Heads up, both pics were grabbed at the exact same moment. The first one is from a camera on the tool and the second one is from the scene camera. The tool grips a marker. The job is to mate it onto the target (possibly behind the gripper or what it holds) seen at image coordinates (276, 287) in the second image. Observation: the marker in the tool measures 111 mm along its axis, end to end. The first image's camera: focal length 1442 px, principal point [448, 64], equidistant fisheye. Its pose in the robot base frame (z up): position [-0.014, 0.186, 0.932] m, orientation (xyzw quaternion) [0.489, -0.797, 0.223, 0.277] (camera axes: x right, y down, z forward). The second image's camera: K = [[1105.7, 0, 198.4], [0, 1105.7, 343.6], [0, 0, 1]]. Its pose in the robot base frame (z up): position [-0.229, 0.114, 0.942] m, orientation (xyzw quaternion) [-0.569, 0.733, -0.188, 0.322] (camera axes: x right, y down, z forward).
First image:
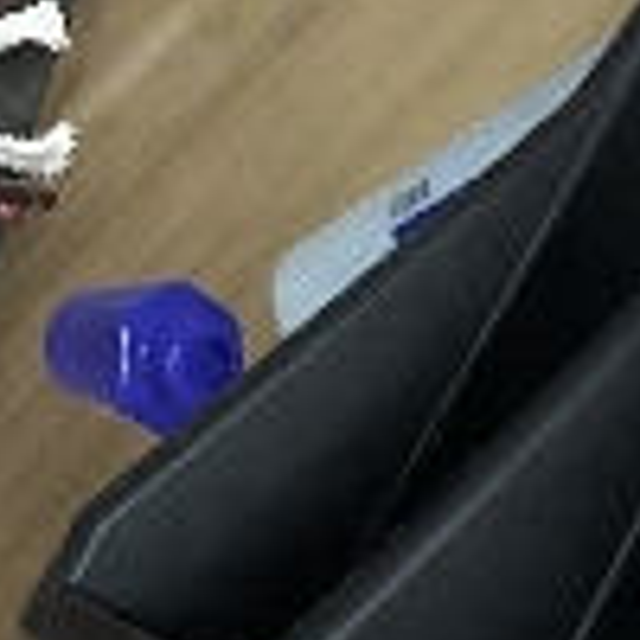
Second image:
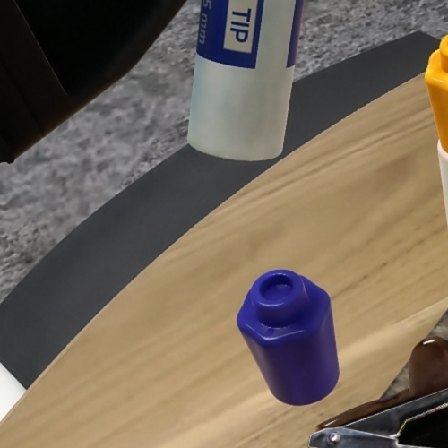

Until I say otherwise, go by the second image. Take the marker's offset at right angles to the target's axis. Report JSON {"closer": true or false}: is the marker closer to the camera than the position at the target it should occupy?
{"closer": false}
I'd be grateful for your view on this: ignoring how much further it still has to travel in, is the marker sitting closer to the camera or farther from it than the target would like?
farther
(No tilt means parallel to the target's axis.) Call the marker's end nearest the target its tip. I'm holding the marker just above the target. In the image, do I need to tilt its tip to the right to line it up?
Yes
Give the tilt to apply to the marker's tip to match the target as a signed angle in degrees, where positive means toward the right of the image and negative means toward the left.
+23.3°
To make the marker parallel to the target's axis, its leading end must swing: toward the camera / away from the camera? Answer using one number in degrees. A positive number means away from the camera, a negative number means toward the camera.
18.8
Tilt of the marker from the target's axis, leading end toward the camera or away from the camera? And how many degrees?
18.8 degrees toward
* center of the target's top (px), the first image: [207, 366]
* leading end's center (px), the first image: [338, 325]
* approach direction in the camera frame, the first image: [-0.66, 0.08, 0.75]
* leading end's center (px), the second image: [234, 145]
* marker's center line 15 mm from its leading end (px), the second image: [244, 64]
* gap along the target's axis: 3.05 cm
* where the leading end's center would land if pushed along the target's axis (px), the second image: [269, 261]
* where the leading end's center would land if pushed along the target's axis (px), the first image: [181, 309]
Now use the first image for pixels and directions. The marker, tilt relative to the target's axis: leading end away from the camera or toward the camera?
toward
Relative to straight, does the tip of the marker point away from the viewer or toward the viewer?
toward
